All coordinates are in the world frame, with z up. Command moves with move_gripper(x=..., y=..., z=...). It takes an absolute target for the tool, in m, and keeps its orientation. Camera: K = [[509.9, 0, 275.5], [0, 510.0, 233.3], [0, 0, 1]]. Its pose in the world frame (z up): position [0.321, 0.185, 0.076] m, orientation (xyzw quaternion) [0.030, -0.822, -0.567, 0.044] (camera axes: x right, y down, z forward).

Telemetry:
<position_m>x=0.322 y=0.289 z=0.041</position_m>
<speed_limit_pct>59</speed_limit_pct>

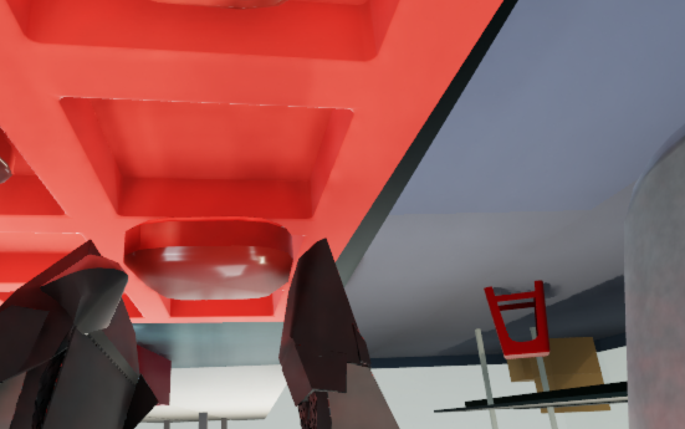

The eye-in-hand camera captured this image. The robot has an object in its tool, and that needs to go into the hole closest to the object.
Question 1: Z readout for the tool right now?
0.041

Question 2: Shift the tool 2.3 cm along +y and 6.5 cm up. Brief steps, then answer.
Now at x=0.322 y=0.289 z=0.041
Move by x=0.000 y=0.023 z=0.065
x: 0.322 + 0.000 = 0.322
y: 0.289 + 0.023 = 0.312
z: 0.041 + 0.065 = 0.106
So: move_gripper(x=0.322, y=0.312, z=0.106)

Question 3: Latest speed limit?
59%
